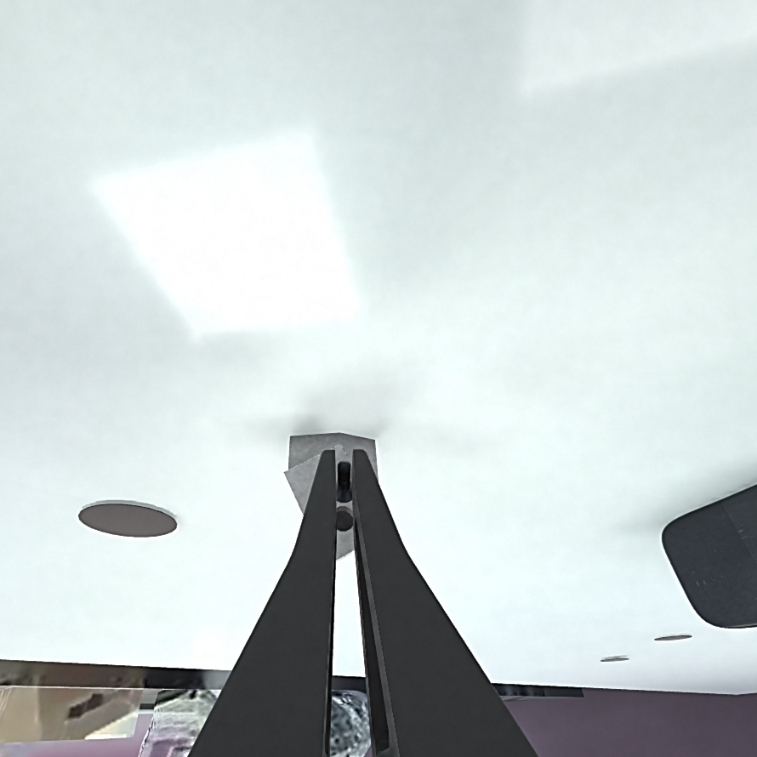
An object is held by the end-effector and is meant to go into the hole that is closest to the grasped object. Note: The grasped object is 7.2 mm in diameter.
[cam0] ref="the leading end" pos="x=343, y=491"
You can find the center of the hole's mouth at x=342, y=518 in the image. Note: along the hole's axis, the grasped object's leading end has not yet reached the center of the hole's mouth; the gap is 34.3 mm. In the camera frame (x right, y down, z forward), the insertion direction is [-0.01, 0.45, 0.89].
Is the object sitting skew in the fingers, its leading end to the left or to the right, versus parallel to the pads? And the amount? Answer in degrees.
0 deg

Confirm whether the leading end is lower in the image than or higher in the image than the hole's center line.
higher

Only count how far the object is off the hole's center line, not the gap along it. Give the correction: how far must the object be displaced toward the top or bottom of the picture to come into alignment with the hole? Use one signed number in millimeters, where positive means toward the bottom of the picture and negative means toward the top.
+3 mm

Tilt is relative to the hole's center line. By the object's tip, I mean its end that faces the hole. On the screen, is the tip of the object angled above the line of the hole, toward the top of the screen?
No

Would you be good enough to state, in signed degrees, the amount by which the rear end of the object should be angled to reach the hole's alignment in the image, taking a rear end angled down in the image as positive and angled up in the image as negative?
+11°

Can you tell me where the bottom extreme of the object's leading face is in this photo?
x=343, y=503

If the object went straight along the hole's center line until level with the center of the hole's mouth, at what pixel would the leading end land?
x=341, y=509

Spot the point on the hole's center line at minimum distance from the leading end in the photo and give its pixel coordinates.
x=344, y=501

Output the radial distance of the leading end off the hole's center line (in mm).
3 mm
